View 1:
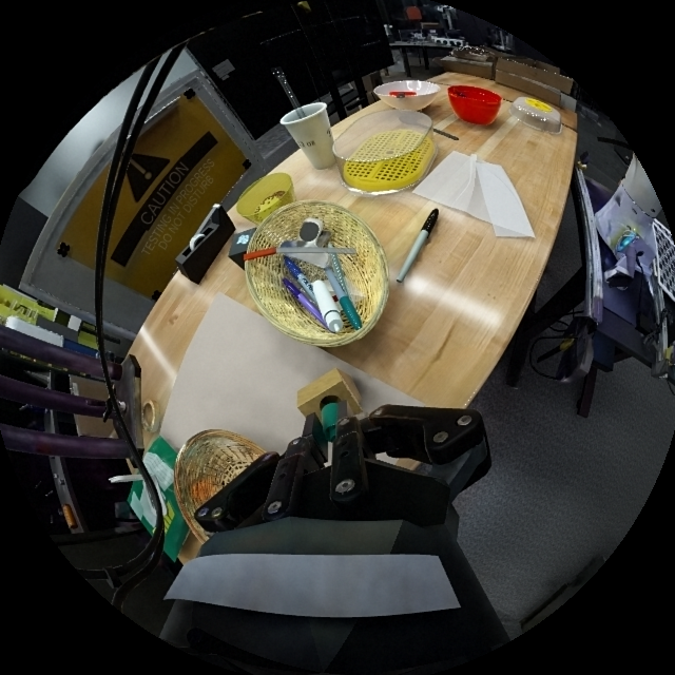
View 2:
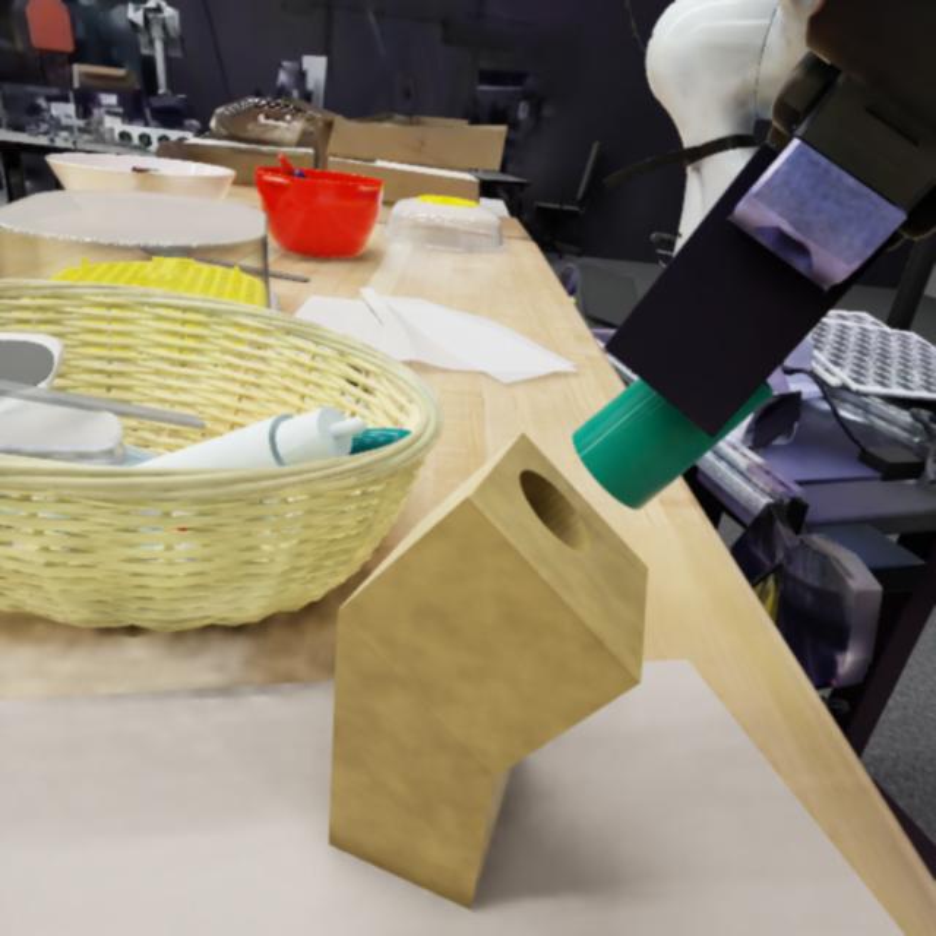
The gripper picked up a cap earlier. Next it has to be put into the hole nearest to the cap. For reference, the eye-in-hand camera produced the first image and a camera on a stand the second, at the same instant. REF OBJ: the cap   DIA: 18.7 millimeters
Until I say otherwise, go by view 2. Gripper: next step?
Swing the cap's tail end 4 degrees away from the camera, pivoting on its leading end. Then slide it straight in.
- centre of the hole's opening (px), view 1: (331, 405)
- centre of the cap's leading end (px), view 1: (333, 413)
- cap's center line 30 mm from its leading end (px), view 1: (335, 433)
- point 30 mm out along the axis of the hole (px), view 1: (335, 423)
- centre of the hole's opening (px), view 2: (555, 509)
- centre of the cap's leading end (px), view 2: (608, 469)
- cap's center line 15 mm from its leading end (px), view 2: (670, 416)
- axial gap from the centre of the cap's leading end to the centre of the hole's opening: 13 mm
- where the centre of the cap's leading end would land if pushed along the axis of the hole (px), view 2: (556, 511)
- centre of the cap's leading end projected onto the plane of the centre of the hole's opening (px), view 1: (331, 405)
